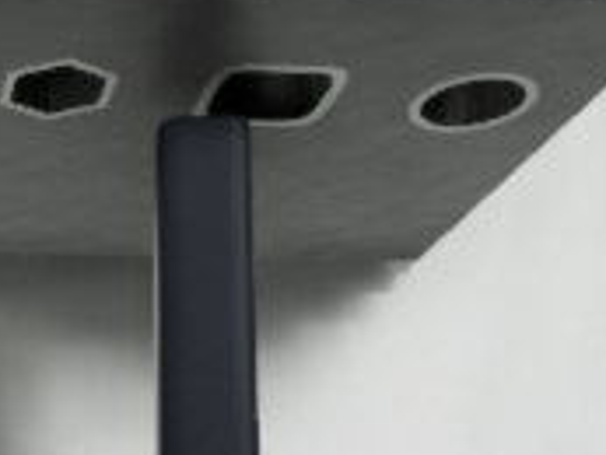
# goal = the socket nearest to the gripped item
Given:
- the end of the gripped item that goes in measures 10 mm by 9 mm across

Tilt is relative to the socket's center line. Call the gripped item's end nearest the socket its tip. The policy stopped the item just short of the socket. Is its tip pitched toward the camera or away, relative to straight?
Its tip is pitched toward the camera.
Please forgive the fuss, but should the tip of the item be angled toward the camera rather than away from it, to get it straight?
No
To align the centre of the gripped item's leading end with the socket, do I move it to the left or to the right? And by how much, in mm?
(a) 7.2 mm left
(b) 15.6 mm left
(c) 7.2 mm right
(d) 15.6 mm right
c
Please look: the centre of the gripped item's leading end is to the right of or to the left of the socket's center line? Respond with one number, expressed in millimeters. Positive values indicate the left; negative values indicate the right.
7.2
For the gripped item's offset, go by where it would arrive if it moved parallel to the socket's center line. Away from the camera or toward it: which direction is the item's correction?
Away from the camera.
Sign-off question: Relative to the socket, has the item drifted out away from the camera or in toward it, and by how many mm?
In toward the camera, 2.2 mm
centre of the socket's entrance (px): [268, 96]
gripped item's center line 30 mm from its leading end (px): [206, 411]
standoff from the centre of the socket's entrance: 3.7 mm
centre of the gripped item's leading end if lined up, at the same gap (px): [269, 130]
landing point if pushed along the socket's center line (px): [199, 95]
